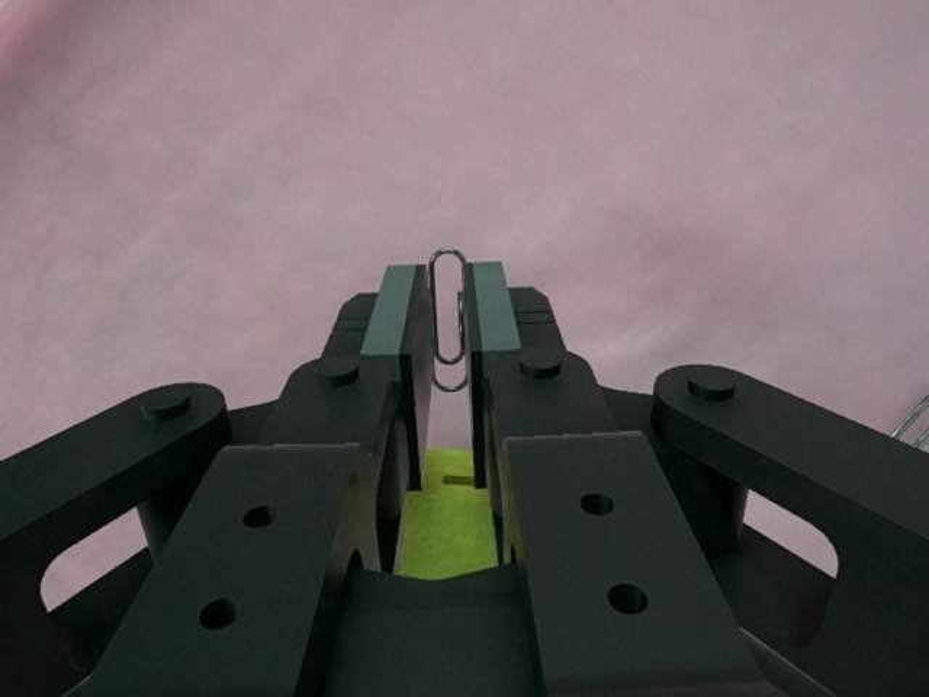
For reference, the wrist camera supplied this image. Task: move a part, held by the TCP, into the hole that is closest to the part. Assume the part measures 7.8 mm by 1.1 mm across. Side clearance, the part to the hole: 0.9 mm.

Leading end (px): (451, 392)
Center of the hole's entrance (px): (466, 480)
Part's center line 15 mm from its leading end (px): (447, 319)
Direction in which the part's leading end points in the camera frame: [0.03, 0.92, 0.39]
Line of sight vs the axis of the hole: 53 degrees
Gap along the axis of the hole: 16.0 mm
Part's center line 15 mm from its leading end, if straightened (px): (448, 320)
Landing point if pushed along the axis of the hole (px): (454, 461)
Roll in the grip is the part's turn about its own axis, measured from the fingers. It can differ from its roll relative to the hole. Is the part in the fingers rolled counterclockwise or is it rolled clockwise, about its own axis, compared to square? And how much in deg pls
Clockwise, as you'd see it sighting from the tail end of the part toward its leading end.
Counterclockwise, 1 degree
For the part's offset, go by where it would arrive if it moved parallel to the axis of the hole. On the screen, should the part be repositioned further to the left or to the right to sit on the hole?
It should be repositioned further to the right.
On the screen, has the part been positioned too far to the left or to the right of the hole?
It has been positioned too far to the left.
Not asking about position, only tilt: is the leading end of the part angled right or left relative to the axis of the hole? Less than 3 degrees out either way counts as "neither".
neither
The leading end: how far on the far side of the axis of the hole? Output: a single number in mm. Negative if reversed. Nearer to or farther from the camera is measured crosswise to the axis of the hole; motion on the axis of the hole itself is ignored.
6.7
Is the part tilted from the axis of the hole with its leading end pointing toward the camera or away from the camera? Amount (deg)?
Toward, 3 degrees
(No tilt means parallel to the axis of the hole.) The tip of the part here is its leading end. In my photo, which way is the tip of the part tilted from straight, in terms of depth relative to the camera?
Toward the camera
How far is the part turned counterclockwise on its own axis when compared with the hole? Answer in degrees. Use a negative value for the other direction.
9
